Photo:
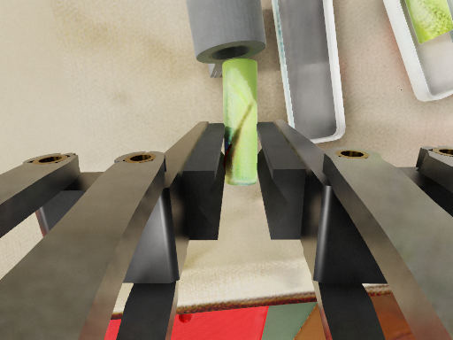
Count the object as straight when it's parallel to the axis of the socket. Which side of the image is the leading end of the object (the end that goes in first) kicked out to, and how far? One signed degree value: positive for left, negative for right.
-8°
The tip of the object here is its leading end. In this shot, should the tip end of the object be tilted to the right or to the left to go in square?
It should be tilted to the left.
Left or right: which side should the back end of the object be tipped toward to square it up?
Right
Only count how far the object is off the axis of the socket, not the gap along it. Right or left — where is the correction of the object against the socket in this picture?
Left
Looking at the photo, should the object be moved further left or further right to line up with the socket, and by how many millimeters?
Further left, 3.0 mm
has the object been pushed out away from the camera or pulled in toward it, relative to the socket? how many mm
pushed out away from the camera, 4.8 mm
